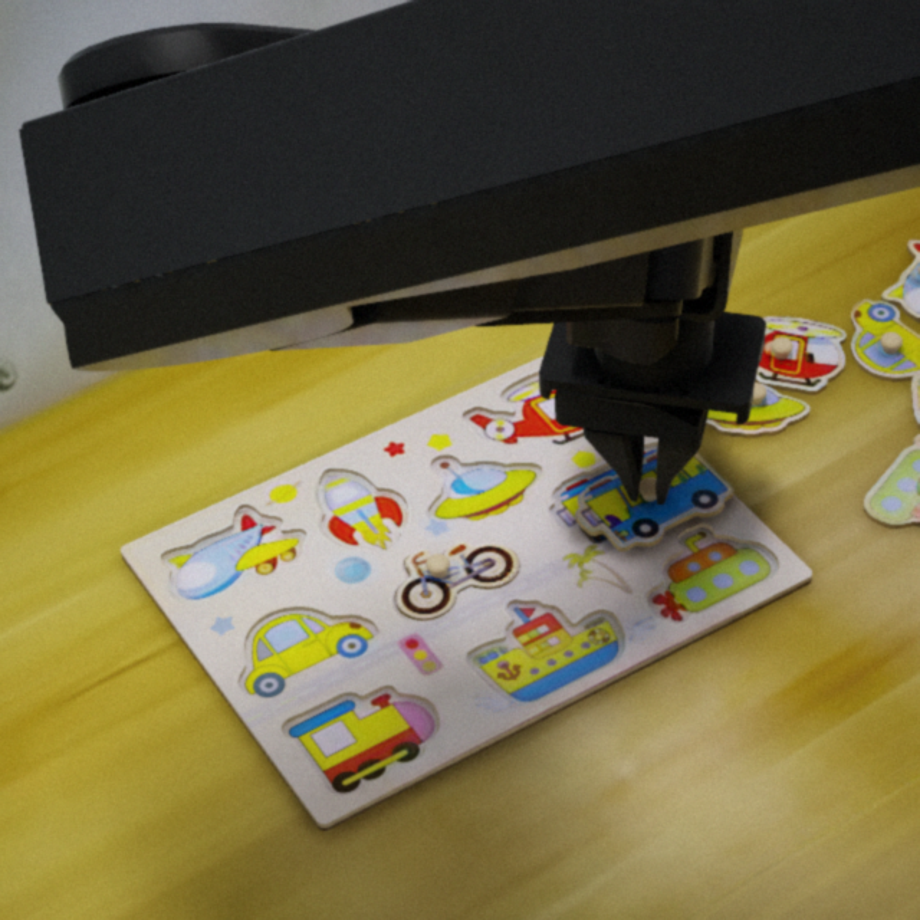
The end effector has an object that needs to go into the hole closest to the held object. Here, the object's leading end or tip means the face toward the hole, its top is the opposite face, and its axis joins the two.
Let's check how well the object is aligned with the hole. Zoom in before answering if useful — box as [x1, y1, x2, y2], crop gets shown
[470, 320, 820, 670]
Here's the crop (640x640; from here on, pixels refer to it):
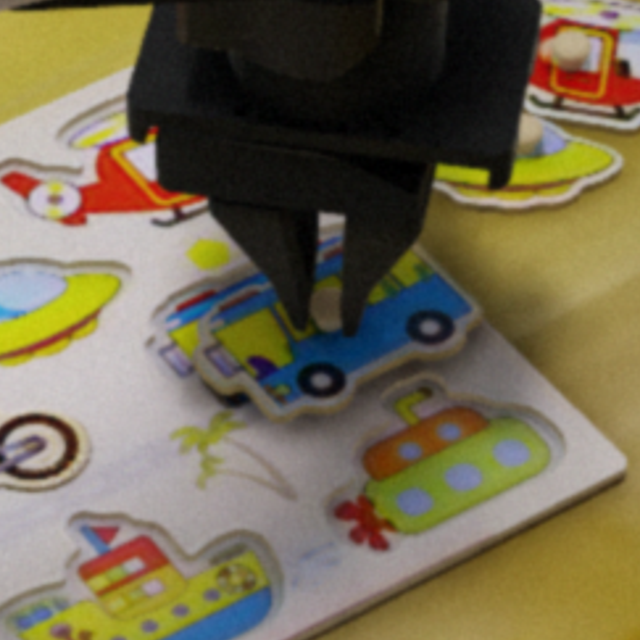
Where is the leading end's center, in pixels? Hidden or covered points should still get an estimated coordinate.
[330, 332]
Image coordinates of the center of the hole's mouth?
[284, 317]
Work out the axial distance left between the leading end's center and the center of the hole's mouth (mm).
2.4 mm
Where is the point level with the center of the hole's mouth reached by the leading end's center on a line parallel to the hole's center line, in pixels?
[330, 338]
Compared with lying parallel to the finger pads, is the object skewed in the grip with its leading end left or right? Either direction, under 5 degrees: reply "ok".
ok
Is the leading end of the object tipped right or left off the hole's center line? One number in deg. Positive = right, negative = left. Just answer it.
0.1
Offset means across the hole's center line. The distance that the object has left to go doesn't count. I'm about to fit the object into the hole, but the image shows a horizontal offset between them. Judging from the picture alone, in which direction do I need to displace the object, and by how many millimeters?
Left, 12.9 mm.
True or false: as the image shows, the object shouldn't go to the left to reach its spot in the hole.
False
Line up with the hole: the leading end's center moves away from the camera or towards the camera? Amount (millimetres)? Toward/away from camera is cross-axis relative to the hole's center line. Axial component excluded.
away, 7.9 mm
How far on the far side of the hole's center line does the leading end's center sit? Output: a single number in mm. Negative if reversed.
-7.9
